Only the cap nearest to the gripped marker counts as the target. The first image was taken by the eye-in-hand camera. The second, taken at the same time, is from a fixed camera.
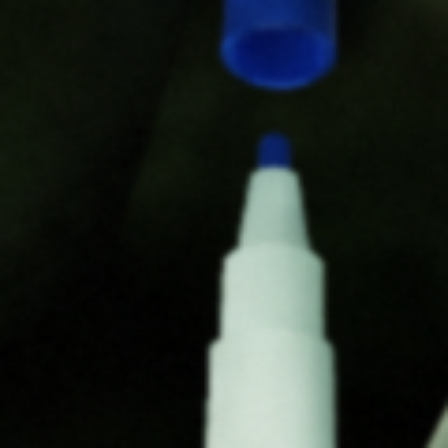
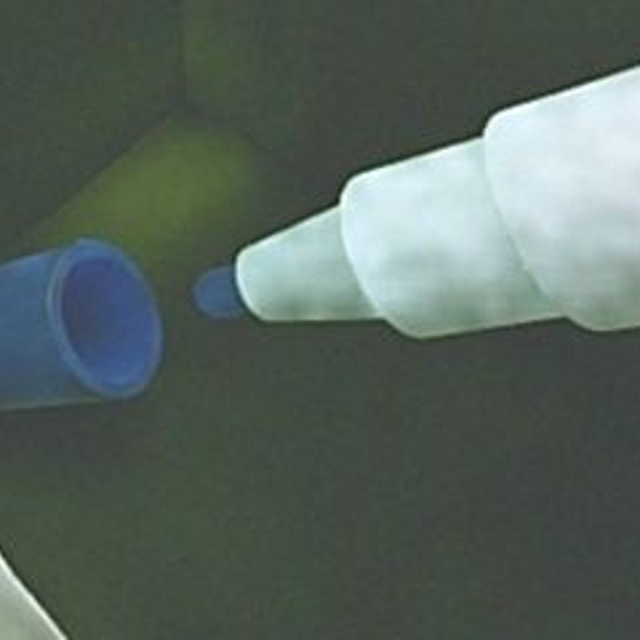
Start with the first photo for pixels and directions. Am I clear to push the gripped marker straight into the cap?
Yes. It's lined up and straight, so push it straight in.
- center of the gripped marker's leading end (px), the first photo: (275,138)
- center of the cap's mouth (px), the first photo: (279,57)
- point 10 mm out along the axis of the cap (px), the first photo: (277,122)
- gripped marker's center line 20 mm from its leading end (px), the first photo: (272,280)
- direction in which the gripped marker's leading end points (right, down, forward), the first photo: [0.00, -0.91, 0.40]
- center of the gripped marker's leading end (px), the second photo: (205,296)
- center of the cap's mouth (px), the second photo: (107,316)
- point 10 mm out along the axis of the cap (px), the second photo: (186,301)
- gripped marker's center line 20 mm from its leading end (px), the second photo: (420,247)
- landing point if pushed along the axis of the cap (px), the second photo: (105,316)
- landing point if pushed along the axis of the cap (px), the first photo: (277,55)
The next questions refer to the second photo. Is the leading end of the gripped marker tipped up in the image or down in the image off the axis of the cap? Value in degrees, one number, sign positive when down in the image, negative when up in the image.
1
